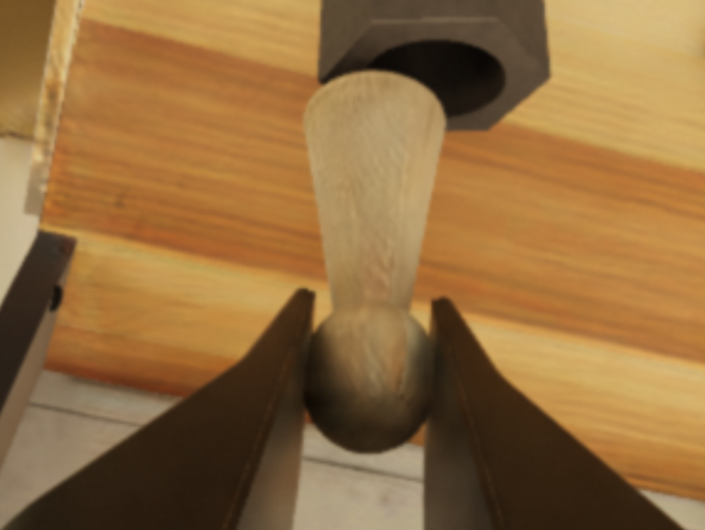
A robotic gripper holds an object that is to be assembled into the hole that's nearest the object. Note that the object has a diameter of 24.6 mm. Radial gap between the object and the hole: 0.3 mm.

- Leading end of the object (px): [374, 120]
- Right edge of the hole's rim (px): [506, 81]
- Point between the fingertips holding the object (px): [376, 332]
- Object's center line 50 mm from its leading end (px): [369, 371]
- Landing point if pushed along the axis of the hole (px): [375, 89]
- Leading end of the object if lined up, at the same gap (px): [435, 112]
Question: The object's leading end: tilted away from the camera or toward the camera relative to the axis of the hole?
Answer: Away
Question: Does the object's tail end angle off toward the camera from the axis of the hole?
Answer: Yes
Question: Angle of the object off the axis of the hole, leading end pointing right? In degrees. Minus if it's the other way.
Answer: 0
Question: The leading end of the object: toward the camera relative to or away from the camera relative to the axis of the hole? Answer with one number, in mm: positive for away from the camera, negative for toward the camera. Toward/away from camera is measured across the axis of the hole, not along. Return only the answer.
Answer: 2.6
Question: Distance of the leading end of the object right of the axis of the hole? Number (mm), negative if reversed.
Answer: -10.5
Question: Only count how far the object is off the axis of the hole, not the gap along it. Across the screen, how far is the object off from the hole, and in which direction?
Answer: 10.5 mm to the left
